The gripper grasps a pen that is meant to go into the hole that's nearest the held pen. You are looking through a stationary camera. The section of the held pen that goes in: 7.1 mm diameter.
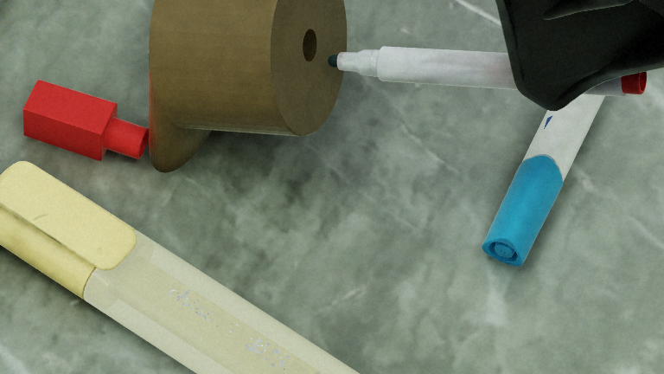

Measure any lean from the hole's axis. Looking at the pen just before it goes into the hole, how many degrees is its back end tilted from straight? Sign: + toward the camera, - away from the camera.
-2°
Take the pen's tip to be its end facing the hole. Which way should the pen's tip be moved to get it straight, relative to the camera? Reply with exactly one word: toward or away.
away
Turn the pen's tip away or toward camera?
away
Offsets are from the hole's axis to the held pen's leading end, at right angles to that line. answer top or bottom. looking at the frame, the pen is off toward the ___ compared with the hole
bottom
